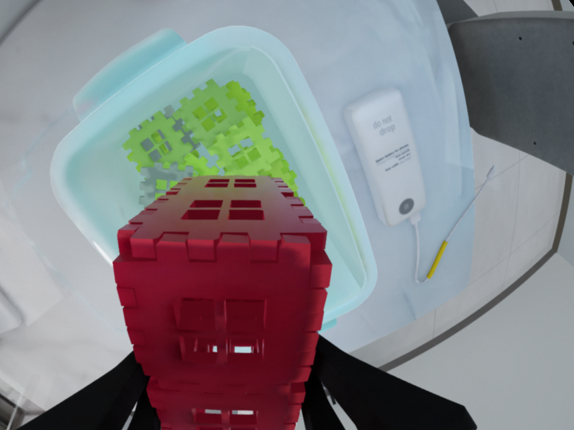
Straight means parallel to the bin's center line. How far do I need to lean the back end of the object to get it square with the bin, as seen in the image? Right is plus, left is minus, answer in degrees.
3°

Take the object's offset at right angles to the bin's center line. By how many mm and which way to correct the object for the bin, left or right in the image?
1.5 mm left

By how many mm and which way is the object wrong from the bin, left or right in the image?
1.5 mm right

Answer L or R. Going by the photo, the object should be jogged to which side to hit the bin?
L

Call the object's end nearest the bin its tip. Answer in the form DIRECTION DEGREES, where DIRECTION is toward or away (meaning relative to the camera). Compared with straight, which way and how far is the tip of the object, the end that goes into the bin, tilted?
away 10

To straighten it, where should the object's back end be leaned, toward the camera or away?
It should be leaned away from the camera.

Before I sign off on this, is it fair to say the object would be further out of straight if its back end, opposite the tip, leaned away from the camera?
No
